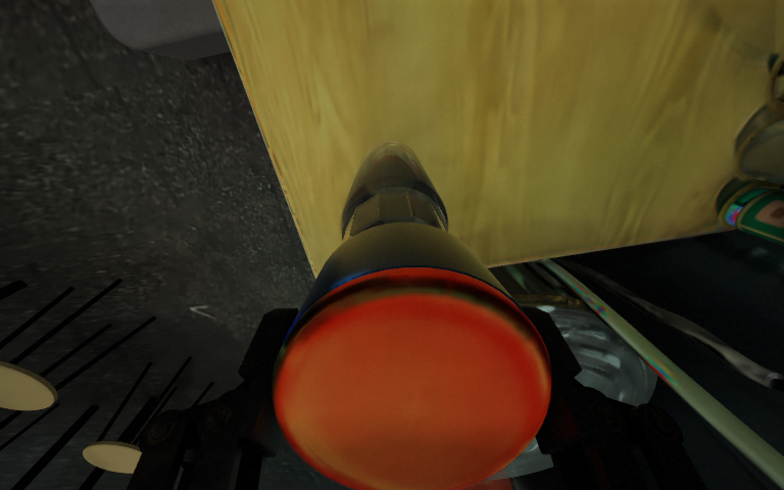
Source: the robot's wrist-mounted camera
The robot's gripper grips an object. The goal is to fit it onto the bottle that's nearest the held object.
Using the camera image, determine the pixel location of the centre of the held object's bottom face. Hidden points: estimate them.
(402, 306)

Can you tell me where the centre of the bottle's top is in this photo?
(397, 269)

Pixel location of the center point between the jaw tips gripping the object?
(404, 319)

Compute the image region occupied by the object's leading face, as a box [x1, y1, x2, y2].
[315, 221, 488, 374]

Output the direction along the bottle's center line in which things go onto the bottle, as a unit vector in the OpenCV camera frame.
[-0.03, -0.50, 0.87]

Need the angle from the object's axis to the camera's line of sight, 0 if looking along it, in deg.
31

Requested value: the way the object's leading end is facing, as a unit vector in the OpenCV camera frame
[-0.02, -0.30, 0.95]

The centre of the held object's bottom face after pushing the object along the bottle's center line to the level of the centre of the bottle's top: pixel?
(398, 261)

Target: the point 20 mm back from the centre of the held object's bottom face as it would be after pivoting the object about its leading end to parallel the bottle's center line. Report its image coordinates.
(406, 353)

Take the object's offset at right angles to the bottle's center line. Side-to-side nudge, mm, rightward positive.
-0.8 mm

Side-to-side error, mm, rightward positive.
0.8 mm

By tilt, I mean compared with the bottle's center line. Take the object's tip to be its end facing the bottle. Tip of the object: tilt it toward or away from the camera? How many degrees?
Toward, 12°

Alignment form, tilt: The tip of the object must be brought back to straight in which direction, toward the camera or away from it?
The tip must be brought back 12° toward the camera.

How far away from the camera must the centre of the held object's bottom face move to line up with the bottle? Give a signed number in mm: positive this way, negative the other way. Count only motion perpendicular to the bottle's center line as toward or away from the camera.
4.5

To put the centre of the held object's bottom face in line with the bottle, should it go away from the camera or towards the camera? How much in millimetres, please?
4.5 mm away

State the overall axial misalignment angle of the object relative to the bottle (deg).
12
